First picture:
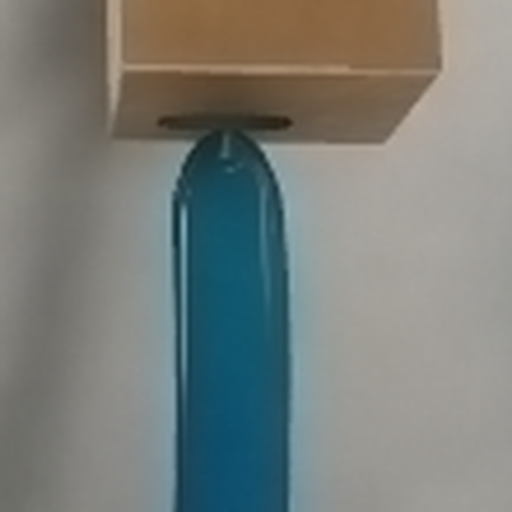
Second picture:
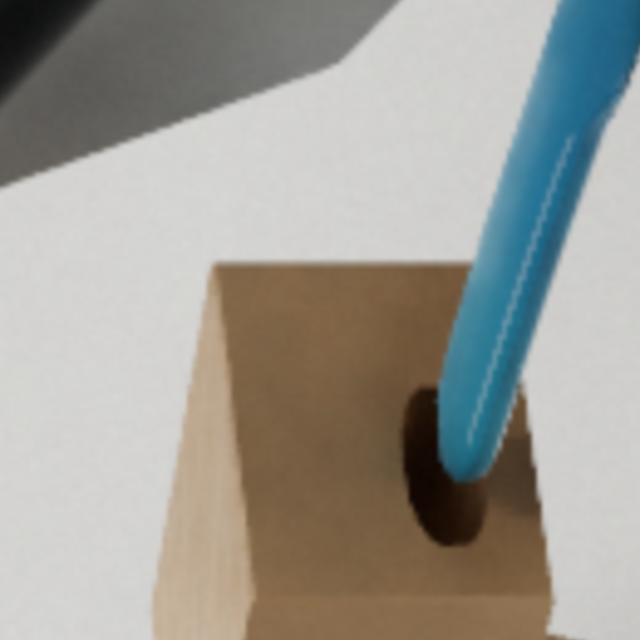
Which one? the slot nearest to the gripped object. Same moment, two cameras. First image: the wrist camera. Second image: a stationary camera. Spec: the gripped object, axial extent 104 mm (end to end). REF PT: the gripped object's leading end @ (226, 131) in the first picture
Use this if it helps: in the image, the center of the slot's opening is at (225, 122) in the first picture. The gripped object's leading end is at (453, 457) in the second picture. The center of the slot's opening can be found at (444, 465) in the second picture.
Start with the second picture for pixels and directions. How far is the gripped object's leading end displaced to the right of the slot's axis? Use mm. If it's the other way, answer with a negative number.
1

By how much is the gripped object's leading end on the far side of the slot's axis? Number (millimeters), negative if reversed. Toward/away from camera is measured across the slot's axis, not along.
0
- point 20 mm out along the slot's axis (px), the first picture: (230, 310)
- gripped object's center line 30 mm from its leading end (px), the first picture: (230, 417)
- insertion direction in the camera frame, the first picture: [-0.02, -0.99, 0.16]
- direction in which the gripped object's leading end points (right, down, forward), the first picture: [-0.01, -1.00, 0.10]
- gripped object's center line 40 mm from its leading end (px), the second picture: (567, 109)
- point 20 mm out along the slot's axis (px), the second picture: (480, 295)
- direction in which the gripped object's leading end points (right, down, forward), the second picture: [-0.19, 0.59, 0.78]
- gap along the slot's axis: 1 mm
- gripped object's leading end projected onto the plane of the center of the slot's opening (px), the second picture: (452, 463)
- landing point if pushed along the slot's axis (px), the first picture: (226, 124)
